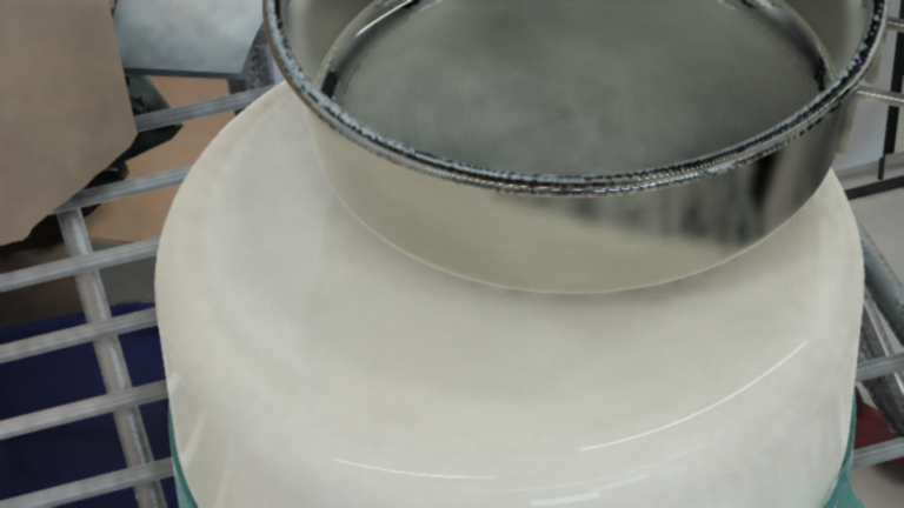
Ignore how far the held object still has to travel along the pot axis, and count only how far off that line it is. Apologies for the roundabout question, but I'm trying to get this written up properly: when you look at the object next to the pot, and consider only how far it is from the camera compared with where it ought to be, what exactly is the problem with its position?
It's too far from the camera
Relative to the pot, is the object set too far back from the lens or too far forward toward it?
Too far back from the lens, 11.3 mm.
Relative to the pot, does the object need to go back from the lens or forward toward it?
Forward toward the lens, 11.3 mm.
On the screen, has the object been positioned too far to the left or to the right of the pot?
It has been positioned too far to the right.
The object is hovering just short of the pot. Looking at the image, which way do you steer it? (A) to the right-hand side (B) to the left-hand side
B
